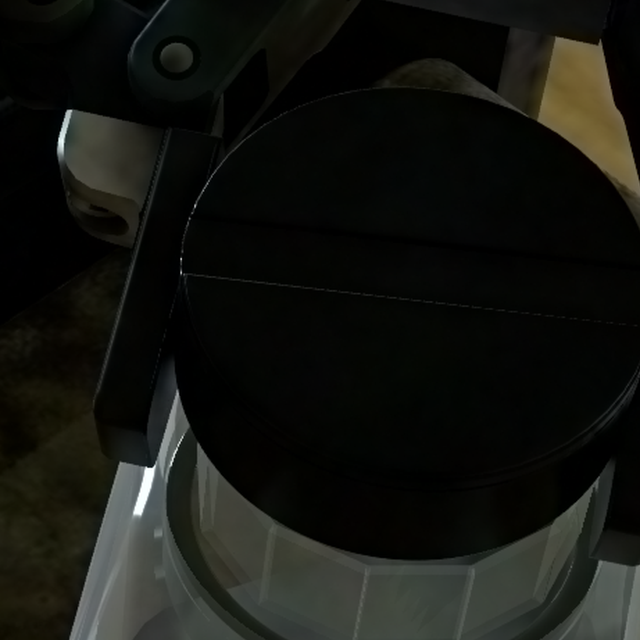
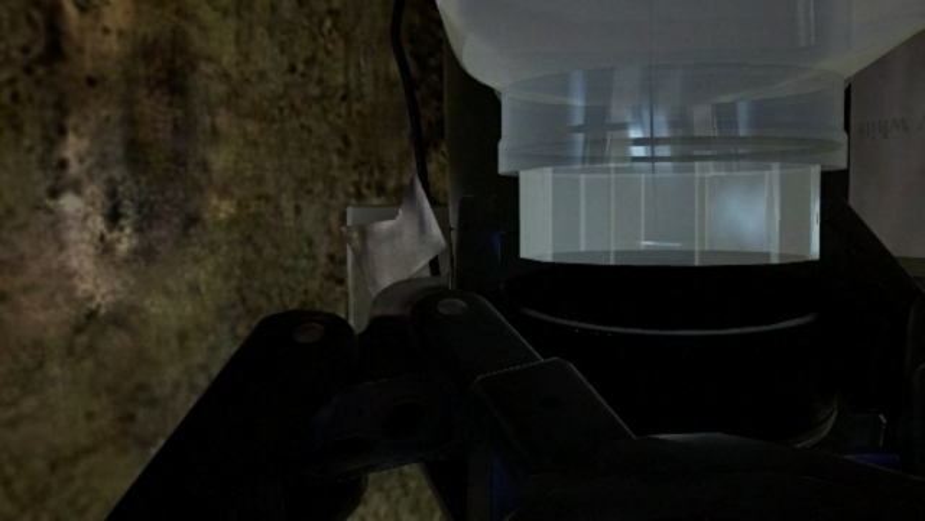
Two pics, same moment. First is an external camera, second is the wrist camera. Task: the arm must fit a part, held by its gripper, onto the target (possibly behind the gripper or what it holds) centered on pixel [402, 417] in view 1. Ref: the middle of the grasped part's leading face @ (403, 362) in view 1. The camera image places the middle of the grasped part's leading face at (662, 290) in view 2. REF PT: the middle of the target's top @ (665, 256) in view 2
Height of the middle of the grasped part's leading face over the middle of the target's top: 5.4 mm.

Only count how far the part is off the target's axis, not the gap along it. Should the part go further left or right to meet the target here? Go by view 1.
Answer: right
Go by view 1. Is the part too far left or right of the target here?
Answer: left
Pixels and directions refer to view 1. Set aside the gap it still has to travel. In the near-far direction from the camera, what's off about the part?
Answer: It's too far from the camera.
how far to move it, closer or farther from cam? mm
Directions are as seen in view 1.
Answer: closer, 4 mm
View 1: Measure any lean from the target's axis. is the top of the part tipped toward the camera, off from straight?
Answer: yes
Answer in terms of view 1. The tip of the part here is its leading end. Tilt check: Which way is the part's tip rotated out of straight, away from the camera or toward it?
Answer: The tip is rotated 8° away from the camera.
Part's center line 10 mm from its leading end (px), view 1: (412, 315)
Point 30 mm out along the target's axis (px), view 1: (434, 246)
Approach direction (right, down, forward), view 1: [-0.13, 0.66, 0.74]
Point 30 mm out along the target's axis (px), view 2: (664, 431)
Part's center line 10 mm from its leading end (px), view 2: (661, 348)
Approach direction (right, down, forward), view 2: [-0.01, -1.00, -0.06]
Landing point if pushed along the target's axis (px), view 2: (662, 257)
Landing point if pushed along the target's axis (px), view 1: (398, 391)
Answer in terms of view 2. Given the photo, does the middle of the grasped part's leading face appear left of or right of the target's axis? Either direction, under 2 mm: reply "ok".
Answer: ok
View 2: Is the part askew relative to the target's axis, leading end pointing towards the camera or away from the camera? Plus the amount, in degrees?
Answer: 8° towards
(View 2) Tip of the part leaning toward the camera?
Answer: Yes
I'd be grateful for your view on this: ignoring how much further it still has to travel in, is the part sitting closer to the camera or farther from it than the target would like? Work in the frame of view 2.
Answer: closer
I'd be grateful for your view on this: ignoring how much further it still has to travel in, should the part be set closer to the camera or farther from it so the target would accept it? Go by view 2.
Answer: farther
